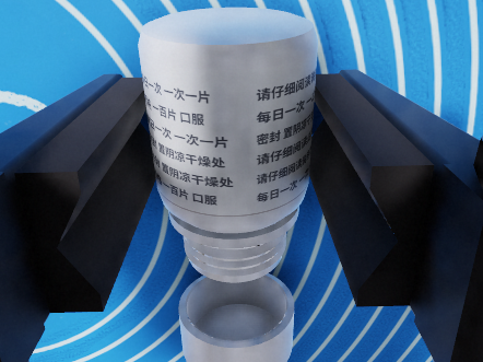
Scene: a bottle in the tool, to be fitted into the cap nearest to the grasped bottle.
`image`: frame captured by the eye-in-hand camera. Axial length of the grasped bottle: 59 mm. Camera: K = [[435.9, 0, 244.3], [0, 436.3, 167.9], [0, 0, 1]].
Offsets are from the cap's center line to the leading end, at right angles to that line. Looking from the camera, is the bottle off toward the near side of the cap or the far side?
Far side

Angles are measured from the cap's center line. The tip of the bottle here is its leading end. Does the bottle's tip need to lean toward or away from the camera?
It needs to lean toward the camera.

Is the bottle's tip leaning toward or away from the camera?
It's leaning away from the camera.

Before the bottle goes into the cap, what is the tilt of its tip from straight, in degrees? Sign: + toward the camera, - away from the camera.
-5°
